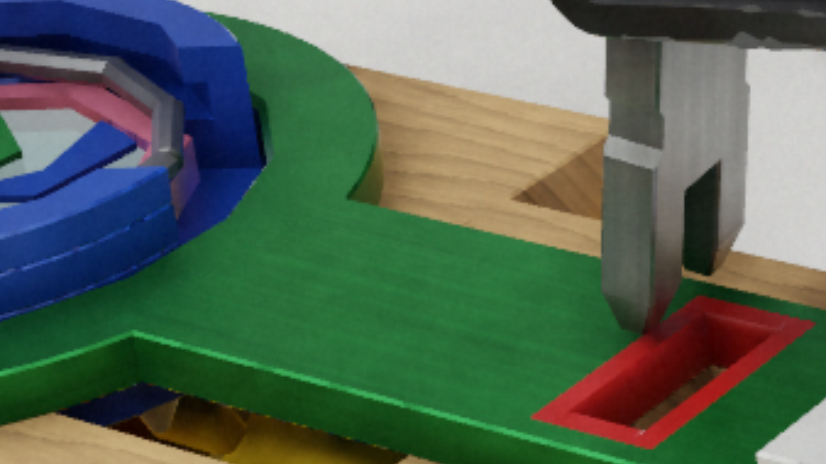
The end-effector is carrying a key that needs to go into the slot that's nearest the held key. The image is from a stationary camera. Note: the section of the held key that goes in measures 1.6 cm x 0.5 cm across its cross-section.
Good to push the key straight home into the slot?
No. Swing the key's top 7° left and 5° away from the camera, pivoting on its lower end. Turn it 7° clockwise, as seen from its top. Shift the key 11.7 mm toward the camera. Then guide it straight in.
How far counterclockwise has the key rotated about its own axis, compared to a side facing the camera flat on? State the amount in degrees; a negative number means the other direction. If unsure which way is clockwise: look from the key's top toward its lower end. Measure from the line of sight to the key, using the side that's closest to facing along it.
-28
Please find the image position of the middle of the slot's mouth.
[675, 369]
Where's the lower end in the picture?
[672, 297]
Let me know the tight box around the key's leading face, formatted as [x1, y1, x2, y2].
[611, 253, 731, 342]
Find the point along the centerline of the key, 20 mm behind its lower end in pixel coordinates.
[678, 85]
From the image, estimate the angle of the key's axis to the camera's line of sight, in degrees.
58°
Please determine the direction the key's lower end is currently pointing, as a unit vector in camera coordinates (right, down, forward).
[-0.05, 0.88, 0.48]
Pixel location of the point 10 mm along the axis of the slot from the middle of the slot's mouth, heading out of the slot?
[662, 258]
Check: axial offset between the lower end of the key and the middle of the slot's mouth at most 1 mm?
yes
